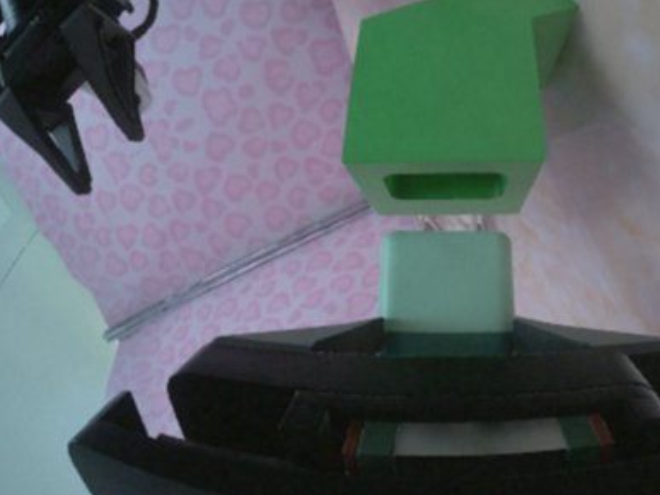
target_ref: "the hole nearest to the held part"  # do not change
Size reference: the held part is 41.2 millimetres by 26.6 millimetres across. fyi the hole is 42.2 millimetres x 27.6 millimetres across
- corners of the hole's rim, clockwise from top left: (379, 174), (510, 172), (501, 199), (392, 200)

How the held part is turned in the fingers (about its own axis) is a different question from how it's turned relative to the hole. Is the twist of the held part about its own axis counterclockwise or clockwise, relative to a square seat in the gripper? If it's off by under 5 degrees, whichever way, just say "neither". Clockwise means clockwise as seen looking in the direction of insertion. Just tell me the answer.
neither
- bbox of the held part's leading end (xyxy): [381, 227, 511, 253]

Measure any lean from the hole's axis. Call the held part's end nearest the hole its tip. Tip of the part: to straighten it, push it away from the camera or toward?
Toward

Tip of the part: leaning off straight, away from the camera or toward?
Away
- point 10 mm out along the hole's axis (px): (446, 214)
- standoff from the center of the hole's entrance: 20 mm
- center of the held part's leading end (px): (446, 242)

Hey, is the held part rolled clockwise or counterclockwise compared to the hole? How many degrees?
clockwise, 2 degrees

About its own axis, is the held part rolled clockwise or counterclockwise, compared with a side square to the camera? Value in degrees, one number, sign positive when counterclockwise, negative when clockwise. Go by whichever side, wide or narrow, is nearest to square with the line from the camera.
0
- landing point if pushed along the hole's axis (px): (446, 186)
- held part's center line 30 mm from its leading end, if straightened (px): (447, 332)

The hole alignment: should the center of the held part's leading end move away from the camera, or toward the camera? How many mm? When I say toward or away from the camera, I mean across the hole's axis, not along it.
away, 2 mm
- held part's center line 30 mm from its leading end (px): (446, 331)
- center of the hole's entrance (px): (446, 187)
